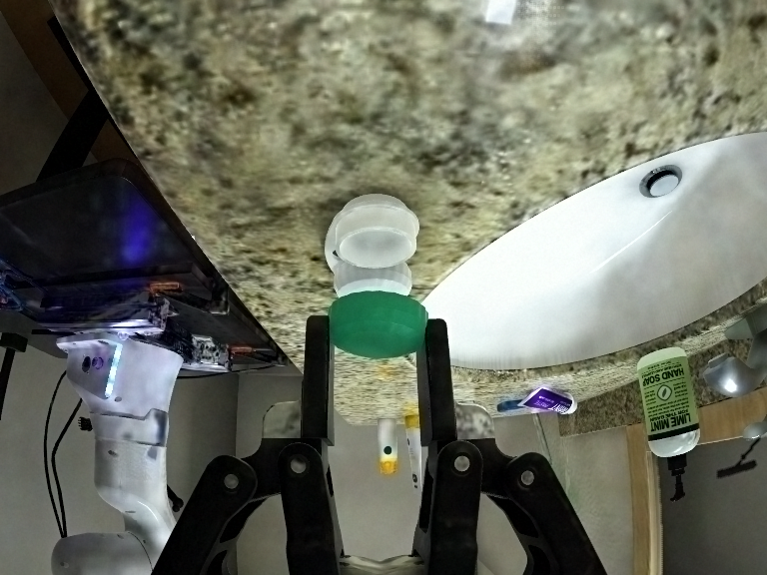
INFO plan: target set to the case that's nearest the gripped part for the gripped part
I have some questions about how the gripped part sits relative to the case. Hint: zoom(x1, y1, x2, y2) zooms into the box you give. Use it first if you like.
zoom(300, 220, 470, 390)
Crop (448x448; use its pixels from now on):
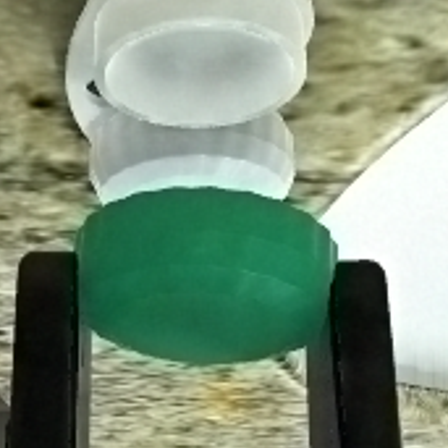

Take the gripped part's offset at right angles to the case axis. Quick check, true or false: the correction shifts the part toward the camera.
True

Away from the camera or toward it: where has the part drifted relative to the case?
Away from it

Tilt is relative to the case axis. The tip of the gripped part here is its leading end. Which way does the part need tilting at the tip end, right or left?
Left

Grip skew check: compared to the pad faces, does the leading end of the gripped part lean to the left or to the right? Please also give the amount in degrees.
Right, 3.6°

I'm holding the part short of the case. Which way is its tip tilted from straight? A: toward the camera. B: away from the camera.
B

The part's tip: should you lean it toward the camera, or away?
toward

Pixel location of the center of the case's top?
(200, 78)

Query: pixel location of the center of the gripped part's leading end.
(206, 252)

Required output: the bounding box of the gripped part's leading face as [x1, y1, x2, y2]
[74, 184, 338, 306]

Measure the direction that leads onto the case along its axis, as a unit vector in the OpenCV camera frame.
[-0.03, -0.91, 0.42]

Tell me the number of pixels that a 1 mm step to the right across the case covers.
7.9

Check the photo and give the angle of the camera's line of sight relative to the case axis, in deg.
59.4°

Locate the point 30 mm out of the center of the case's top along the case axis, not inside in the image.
(207, 306)

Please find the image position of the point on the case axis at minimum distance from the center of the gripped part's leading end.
(205, 240)

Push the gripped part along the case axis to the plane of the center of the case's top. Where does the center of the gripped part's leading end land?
(201, 94)
